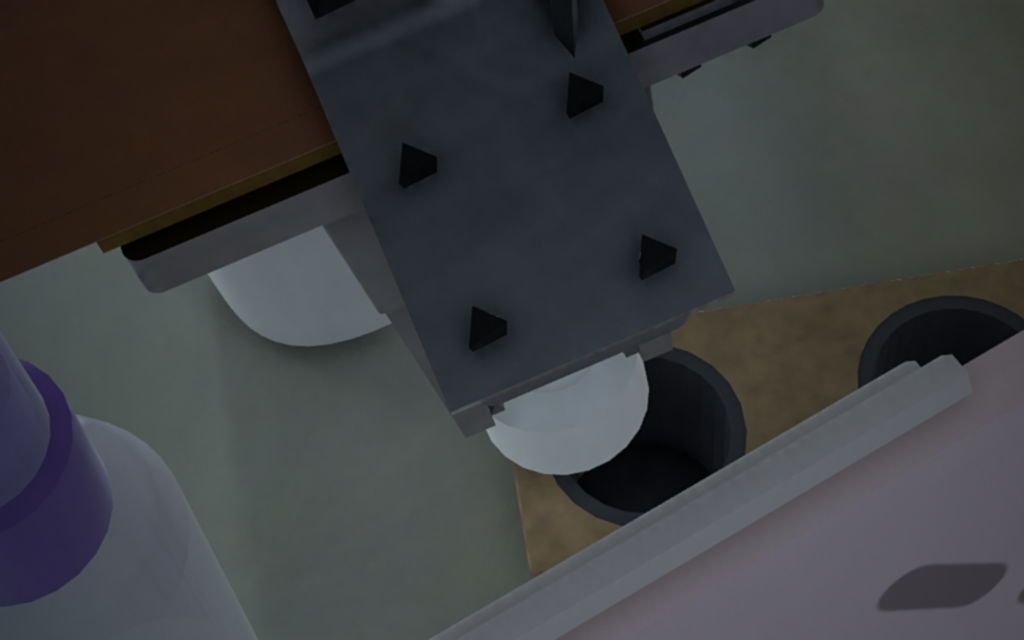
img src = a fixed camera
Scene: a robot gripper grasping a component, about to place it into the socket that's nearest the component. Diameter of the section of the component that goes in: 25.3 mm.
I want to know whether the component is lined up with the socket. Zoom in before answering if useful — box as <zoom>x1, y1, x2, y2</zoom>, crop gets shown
<zoom>310, 50, 900, 640</zoom>
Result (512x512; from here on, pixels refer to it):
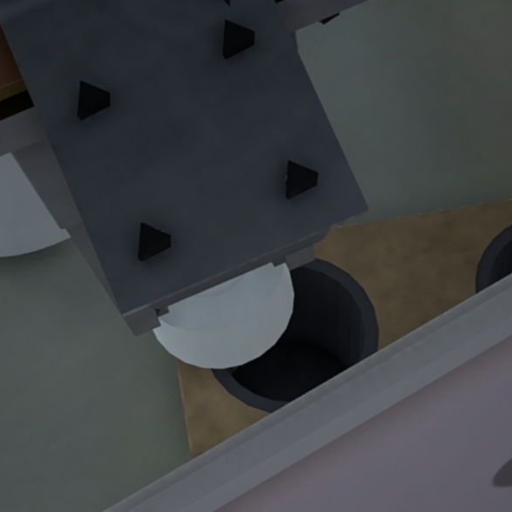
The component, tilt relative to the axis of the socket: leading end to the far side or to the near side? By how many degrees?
0°
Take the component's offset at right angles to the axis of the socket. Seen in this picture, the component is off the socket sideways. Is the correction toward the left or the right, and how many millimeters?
Toward the right, 12 mm
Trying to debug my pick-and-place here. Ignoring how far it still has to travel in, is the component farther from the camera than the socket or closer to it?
Closer
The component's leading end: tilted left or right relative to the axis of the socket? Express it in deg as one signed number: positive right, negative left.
+5
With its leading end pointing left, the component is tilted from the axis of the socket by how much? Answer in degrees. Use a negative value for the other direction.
-5
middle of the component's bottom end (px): (220, 301)
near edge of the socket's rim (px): (295, 401)
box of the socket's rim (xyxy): [215, 266, 364, 402]
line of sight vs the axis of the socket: 27°
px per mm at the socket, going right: 5.6
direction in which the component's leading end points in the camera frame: [0.17, 0.49, 0.86]
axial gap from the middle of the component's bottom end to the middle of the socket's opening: 18 mm
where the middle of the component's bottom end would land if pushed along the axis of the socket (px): (225, 349)
